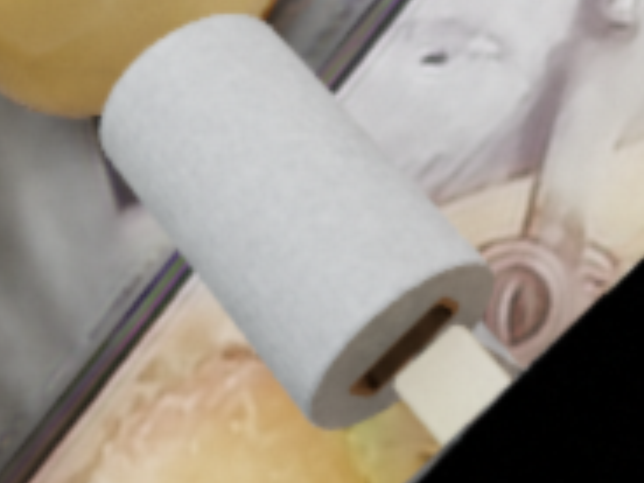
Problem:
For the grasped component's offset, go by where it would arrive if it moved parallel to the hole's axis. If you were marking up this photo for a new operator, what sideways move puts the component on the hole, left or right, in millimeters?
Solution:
Left, 1.6 mm

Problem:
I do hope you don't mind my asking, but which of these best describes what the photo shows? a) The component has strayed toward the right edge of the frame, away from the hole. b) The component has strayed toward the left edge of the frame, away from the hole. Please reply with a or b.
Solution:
a
